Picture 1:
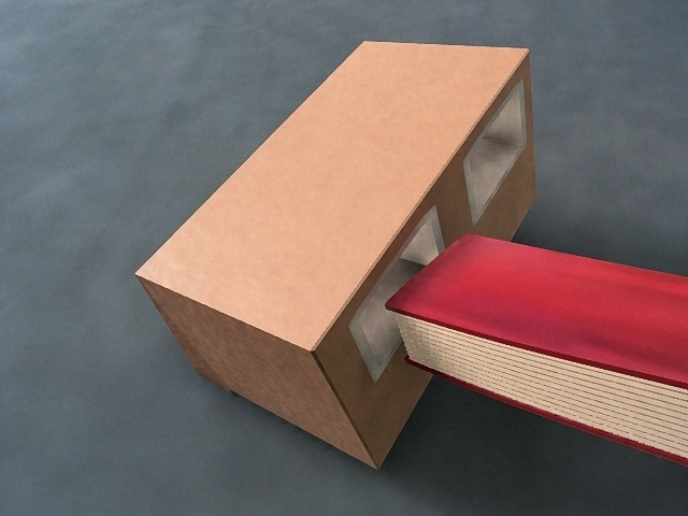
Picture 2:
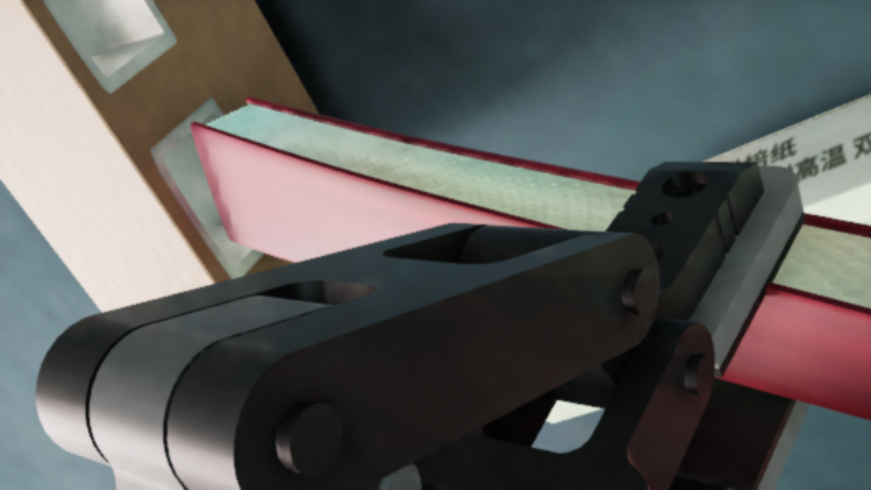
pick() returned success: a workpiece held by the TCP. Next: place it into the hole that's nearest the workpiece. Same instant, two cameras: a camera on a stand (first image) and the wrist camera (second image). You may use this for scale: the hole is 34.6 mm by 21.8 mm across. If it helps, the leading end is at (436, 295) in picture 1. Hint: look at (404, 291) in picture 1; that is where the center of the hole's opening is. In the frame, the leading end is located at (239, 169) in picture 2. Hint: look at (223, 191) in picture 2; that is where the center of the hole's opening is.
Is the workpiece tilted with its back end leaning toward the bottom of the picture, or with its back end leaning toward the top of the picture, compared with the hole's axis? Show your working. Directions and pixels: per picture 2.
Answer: Leading end at (239, 169)
50 mm back along its center line: (360, 196)
If it were straight, that would be at (382, 145)
The difference has a component of 47.0 px toward the bottom of the picture
At about 4.54 px/mm, that's 47.0 / 4.54 = 10.4 mm
Its back end leans asin(10.4 / 50) = 12° that way, so its leading end points toward the top of the picture
=> down

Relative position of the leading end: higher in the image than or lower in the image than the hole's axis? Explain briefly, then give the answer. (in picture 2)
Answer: Leading end at (239, 169), hole at (223, 191)
Gap along the axis ≈ 6.4 mm
Pushed straight in, it lands at (223, 171)
Its miss has a component of 19.1 px toward the top of the picture
Scale that way ≈ 3.89 px/mm
Offset = 19.1 / 3.89 = 4.9 mm
=> higher

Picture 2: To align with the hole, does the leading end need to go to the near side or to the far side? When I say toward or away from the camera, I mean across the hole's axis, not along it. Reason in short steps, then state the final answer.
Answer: Picture 2: leading end at (239, 169), hole at (223, 191)
Picture 1: leading end at (436, 295), hole at (404, 291)
Let g be the gap along the axis, d the offset away from picture 2's camera, and s the offset downward in picture 2
s ≈ -4.9 mm
In picture 2 it looks 4.7 mm out along the axis: 0.62 g + 0.78 d + 0.01 s = 4.7
In picture 1 it looks 7.8 mm out along the axis: 0.9 g + 0.22 d - 0.39 s = 7.8
Solving: g = 6.3 mm, d = 1.1 mm
=> near side

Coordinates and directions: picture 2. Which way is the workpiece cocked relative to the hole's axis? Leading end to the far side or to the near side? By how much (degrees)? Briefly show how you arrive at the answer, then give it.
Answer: If it were straight, the workpiece would be seen about 40° from end-on
It's seen about 32° from end-on
Its back end leans 40 - 32 = 8° to the near side, so its leading end points to the far side
=> 8° to the far side

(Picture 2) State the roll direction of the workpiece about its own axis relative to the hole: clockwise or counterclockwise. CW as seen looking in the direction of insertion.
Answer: clockwise

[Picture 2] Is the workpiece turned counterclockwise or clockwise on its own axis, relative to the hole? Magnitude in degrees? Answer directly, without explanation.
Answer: 11° clockwise
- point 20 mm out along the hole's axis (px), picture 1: (478, 315)
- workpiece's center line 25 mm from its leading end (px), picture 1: (523, 319)
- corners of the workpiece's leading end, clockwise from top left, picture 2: (187, 124), (250, 95), (286, 210), (228, 241)
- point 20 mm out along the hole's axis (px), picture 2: (274, 183)
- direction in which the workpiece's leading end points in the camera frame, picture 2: [-0.67, -0.17, 0.72]
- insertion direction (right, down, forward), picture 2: [-0.76, 0.06, 0.64]
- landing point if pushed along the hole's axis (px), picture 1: (414, 288)

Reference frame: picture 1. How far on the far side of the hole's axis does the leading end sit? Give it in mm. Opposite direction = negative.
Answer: 4.8
